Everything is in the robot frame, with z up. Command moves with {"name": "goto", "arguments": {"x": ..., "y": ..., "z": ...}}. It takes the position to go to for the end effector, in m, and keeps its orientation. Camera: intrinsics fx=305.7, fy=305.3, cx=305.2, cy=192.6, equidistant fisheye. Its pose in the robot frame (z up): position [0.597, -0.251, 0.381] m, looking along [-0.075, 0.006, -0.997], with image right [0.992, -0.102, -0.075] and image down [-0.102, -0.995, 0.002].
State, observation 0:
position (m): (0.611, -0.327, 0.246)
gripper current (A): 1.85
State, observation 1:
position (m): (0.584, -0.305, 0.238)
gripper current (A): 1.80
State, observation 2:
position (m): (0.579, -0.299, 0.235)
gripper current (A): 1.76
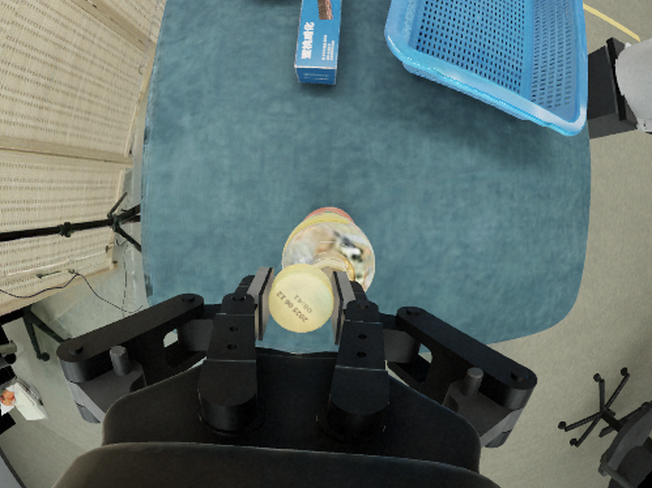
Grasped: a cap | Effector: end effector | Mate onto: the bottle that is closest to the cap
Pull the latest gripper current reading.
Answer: 1.76 A

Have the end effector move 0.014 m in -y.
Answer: {"name": "goto", "arguments": {"x": 0.579, "y": -0.313, "z": 0.235}}

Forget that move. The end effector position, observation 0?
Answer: (0.611, -0.327, 0.246)

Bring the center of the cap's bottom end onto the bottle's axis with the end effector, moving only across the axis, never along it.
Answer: {"name": "goto", "arguments": {"x": 0.592, "y": -0.301, "z": 0.235}}
